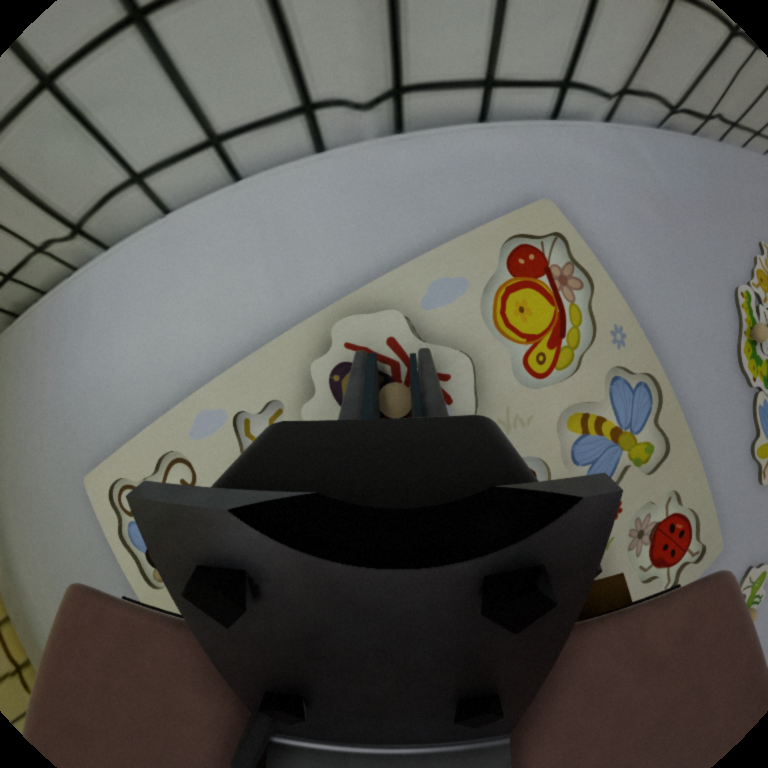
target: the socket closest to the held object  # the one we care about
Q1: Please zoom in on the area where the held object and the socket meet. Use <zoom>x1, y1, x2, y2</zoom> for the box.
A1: <zoom>250, 220, 610, 580</zoom>
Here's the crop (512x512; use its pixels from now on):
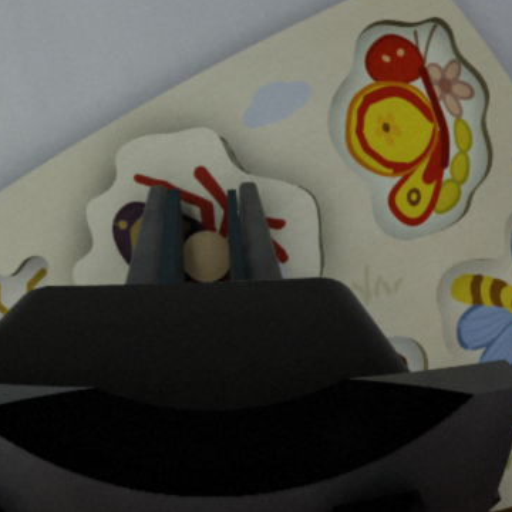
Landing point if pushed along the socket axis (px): (198, 252)
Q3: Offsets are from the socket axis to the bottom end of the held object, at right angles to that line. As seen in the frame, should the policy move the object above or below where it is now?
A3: Above
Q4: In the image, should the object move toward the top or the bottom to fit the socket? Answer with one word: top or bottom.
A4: top
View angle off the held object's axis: 4.0°
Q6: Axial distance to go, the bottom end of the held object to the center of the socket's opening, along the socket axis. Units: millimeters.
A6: Unclear from nearly end-on: roughly 0 to 15 mm. A side view would help.
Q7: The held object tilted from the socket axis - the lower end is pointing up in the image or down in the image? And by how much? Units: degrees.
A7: 7.9° up
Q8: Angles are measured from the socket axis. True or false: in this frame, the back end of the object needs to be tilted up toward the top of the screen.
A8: True
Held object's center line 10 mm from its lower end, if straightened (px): (194, 247)
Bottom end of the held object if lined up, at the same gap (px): (209, 243)
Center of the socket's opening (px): (210, 245)
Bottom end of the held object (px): (197, 250)
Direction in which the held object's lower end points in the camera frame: [0.04, -0.03, 1.00]
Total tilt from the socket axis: 8.0°
